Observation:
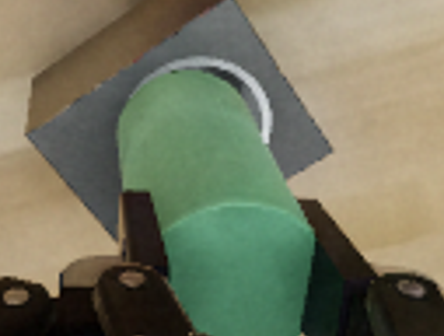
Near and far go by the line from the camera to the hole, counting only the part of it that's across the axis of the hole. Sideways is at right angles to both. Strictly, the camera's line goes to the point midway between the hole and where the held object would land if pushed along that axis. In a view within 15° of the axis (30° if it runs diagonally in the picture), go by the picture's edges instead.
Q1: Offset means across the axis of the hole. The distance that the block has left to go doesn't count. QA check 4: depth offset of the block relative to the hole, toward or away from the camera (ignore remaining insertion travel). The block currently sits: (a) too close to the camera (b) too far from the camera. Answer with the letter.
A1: a
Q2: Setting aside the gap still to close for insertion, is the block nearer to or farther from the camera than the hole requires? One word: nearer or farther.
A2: nearer
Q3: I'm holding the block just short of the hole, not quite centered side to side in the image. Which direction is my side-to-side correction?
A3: Rightward.
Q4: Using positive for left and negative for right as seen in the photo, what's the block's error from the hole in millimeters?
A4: +4 mm
